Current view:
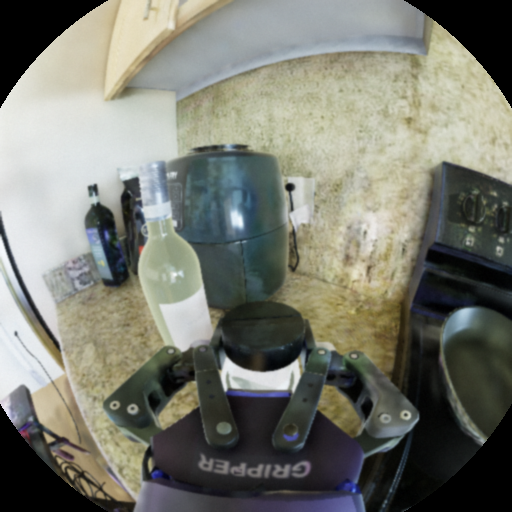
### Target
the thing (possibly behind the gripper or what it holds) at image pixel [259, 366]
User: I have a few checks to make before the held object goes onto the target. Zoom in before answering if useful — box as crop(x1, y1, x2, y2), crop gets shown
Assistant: crop(190, 280, 310, 400)
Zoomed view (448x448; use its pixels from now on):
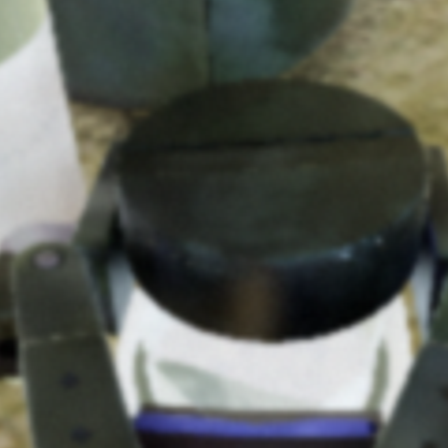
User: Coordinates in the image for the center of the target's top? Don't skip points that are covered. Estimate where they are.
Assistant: [260, 321]
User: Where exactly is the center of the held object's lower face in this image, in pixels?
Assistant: [273, 235]
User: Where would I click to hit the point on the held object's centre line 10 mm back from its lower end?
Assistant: [272, 194]
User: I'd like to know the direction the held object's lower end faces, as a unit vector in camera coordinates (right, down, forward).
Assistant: [0.02, 0.96, 0.30]
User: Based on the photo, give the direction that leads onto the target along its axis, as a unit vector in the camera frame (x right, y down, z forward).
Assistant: [0.03, 0.90, 0.43]
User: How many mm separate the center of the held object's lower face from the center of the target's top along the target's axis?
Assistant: 20.1 mm
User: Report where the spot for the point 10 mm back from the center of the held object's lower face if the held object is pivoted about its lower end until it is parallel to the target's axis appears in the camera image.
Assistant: [272, 200]
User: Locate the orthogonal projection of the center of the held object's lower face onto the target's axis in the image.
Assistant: [259, 262]
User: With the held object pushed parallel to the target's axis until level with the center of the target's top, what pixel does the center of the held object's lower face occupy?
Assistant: [273, 295]
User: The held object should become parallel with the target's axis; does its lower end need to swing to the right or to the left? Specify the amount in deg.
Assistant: 0°
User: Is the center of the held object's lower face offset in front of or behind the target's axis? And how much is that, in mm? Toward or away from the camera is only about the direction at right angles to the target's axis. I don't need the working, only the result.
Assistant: 6.6 mm behind
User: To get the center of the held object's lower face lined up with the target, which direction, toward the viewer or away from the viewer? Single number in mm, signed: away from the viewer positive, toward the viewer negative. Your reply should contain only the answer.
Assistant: -6.6
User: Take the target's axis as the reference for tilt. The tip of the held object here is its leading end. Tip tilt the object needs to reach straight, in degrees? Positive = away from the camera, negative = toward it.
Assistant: +9°
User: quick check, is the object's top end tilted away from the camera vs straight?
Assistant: yes
